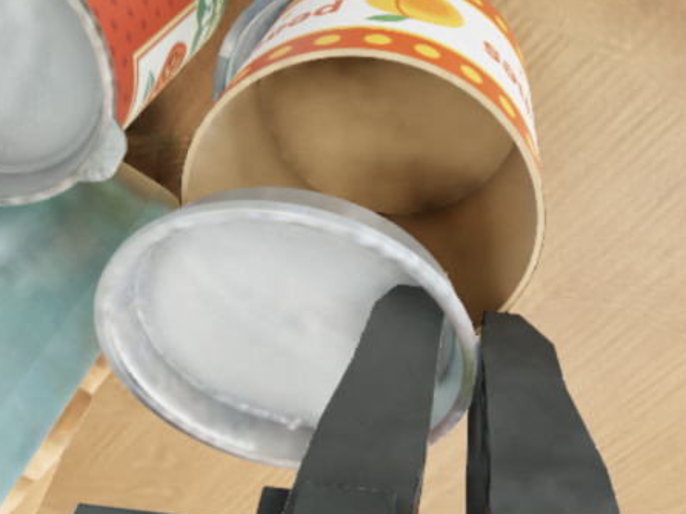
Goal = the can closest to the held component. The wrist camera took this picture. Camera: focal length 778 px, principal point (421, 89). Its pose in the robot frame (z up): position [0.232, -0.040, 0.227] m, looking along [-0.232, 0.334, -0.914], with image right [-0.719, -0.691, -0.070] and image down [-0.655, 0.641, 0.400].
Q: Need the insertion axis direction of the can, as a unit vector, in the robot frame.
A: [0.00, 0.00, -1.00]
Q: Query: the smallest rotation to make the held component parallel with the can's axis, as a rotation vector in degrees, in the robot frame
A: [7, 5, 0]
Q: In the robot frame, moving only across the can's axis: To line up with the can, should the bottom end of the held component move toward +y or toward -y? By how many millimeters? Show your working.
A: Move to the right ≈ 6.2 mm, along [-0.88, -0.47, 0.00]
Move further from the camera ≈ -19.4 mm, along [-0.47, 0.88, 0.00]
y: 6.2 × -0.47 + -19.4 × 0.88 = -20.0 mm
So: -y, 20.0 mm
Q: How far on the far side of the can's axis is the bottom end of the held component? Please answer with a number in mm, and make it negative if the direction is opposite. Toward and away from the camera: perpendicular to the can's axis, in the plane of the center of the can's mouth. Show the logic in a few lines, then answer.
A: Leading end at (297, 315), can at (361, 219)
Gap along the axis ≈ 6.4 mm
Pushed straight in, it lands at (304, 293)
Its miss has a component of 86.6 px further from the camera
Scale that way ≈ 4.46 px/mm
Offset = 86.6 / 4.46 = 19.4 mm
So: 19.4
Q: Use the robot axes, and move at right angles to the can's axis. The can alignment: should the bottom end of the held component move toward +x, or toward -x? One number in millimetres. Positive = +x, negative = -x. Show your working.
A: Move to the right ≈ 6.2 mm, along [-0.88, -0.47, 0.00]
Move further from the camera ≈ -19.4 mm, along [-0.47, 0.88, 0.00]
x: 6.2 × -0.88 + -19.4 × -0.47 = 3.7 mm
So: 3.7
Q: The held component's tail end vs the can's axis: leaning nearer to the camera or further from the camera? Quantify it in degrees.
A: Further, 9°
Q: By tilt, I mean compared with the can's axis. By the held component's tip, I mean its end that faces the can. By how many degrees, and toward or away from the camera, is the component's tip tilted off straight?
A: 9 degrees, toward the camera.
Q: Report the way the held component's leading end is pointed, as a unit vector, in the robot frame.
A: [0.08, -0.13, -0.99]
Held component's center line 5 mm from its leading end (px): (290, 337)
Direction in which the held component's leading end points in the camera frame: [0.10, -0.53, 0.84]
